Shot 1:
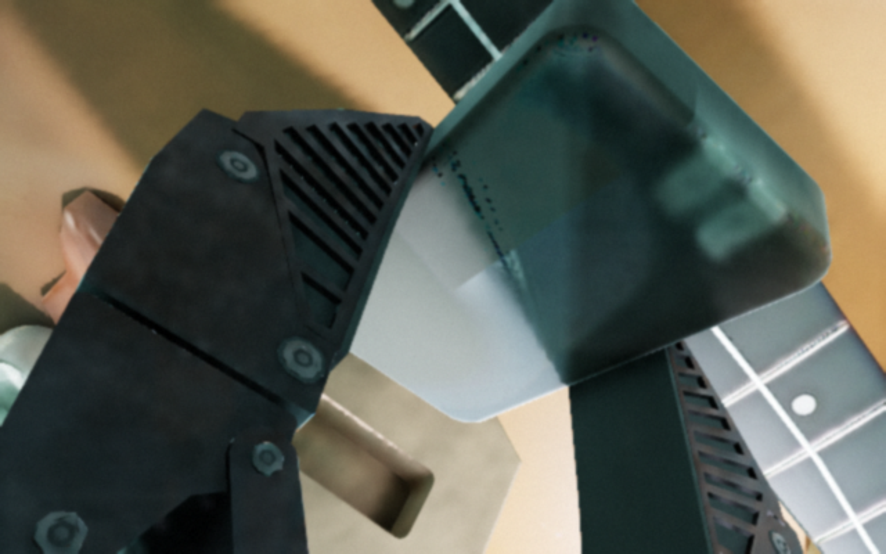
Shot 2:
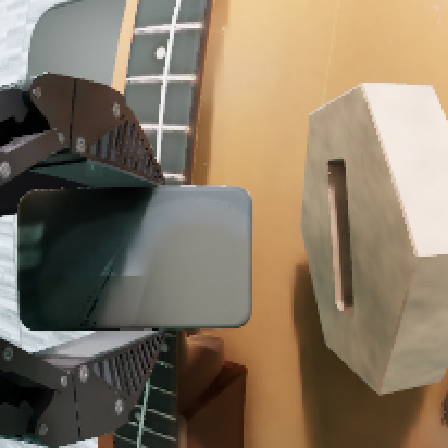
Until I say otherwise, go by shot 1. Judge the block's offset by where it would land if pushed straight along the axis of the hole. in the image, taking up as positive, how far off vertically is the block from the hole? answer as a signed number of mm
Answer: +19 mm

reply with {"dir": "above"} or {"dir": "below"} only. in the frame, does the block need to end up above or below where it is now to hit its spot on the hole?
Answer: {"dir": "below"}

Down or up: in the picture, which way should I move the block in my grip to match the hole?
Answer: down

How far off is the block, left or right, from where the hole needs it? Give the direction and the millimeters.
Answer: 3 mm right

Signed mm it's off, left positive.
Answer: -3 mm

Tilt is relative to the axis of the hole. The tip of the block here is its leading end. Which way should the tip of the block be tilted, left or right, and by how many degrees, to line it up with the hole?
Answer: Right, 7 degrees

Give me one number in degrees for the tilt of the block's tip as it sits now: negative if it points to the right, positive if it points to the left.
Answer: +7°

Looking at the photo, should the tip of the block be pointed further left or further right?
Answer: It should be pointed further right.

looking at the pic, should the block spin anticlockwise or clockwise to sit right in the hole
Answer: clockwise

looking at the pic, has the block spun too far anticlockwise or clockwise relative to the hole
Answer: anticlockwise
